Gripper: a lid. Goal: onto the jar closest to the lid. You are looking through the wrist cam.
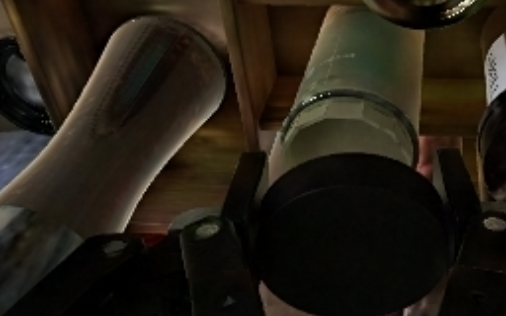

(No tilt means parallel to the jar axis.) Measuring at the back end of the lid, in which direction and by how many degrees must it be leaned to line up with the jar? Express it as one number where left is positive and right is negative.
+8°
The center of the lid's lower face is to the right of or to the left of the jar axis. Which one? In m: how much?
0.0050 m right
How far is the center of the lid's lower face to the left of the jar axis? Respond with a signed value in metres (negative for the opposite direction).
-0.0050
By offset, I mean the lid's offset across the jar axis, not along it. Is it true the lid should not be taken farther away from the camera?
No
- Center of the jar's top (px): (345, 168)
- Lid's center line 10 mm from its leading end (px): (352, 254)
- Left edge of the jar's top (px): (279, 155)
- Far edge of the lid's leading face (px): (338, 286)
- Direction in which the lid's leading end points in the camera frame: [-0.01, -0.59, 0.81]
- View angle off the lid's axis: 45°
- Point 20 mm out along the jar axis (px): (336, 209)
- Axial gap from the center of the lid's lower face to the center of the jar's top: 0.0395 m
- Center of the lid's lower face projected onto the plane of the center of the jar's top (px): (366, 137)
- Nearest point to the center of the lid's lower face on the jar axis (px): (326, 257)
